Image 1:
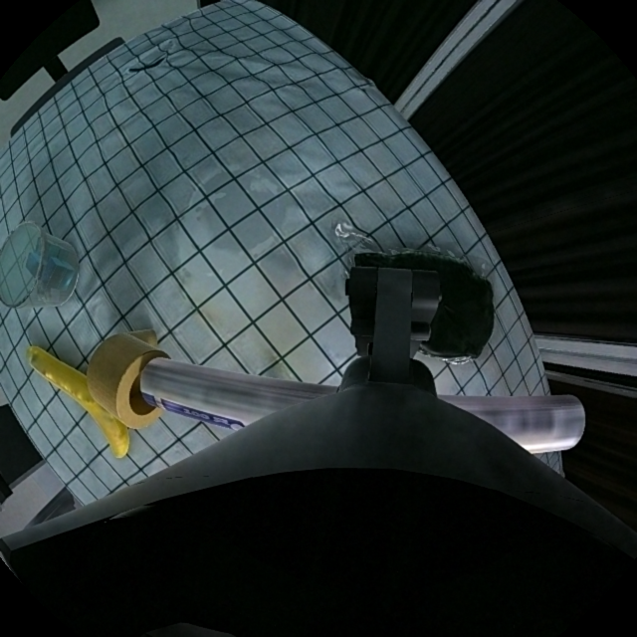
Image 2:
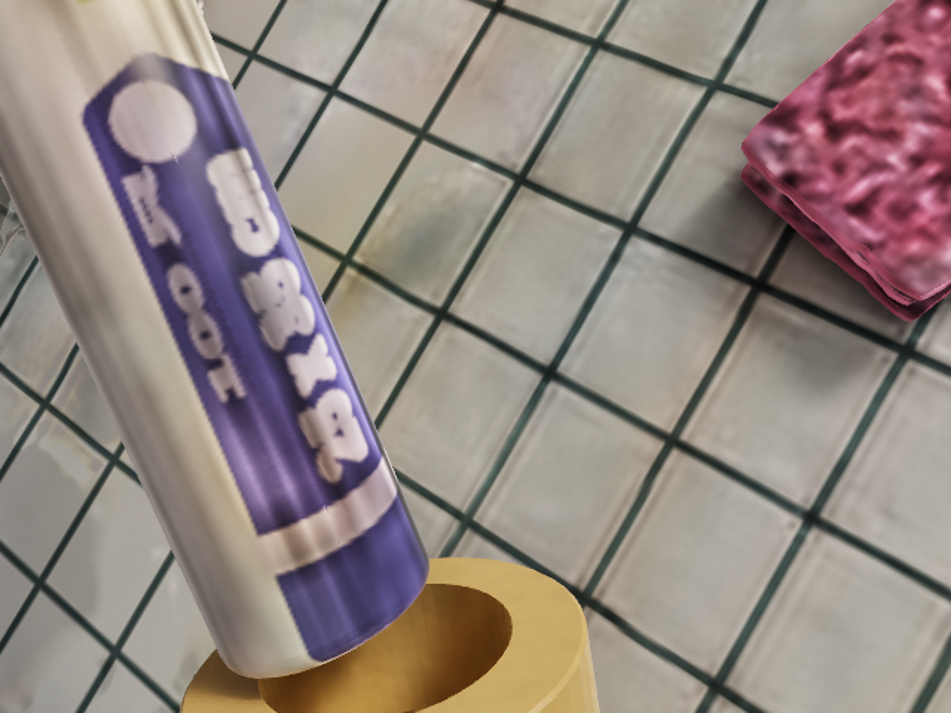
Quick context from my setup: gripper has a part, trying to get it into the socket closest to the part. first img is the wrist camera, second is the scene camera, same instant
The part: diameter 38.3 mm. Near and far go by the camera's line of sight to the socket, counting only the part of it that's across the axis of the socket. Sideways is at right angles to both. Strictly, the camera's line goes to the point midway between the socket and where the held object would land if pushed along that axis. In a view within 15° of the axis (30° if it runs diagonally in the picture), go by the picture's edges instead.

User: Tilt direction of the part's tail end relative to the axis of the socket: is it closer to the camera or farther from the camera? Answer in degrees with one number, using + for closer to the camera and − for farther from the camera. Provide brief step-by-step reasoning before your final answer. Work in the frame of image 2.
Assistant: If it were straight, the part would be seen about 65° from end-on
It's seen about 70° from end-on
Its tail end leans 70 - 65 = 5° farther from the camera, so its leading end points closer to the camera
Final answer: -5

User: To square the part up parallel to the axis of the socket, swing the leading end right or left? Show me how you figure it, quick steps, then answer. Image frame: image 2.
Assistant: Leading end at (335, 617)
50 mm back along its center line: (220, 354)
If it were straight, that would be at (278, 339)
The difference has a component of 61.5 px left
At about 6.23 px/mm, that's 61.5 / 6.23 = 9.9 mm
Its tail end leans asin(9.9 / 50) = 11° that way, so its leading end points right
Final answer: left

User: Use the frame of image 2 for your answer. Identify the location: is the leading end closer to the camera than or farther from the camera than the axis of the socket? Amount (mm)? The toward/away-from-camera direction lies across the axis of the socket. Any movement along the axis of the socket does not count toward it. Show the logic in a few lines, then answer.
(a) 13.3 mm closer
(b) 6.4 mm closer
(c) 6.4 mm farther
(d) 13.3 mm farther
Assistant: Image 2: leading end at (335, 617), socket at (387, 643)
Image 1: leading end at (155, 381), socket at (148, 391)
Let g be the gap along the axis, d the offset away from image 2's camera, and s the offset to the right in image 2
s ≈ -7.8 mm
In image 2 it looks 6.4 mm out along the axis: 0.89 g + 0.47 d + 0.01 s = 6.4
In image 1 it looks -9.7 mm across the axis (down is positive): -0.83 d + 0.56 s = -9.7
Solving: g = 3.9 mm, d = 6.4 mm
Final answer: c
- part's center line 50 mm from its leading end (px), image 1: (206, 394)
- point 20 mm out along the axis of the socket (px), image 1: (166, 401)
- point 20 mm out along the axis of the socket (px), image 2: (365, 533)
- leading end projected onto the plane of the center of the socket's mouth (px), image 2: (339, 637)
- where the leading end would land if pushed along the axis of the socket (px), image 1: (152, 379)

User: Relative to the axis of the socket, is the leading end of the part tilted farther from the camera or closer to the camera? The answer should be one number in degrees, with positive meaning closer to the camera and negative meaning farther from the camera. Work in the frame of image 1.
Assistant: -7

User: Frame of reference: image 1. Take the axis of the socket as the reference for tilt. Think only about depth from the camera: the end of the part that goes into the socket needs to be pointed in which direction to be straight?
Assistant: Toward the camera
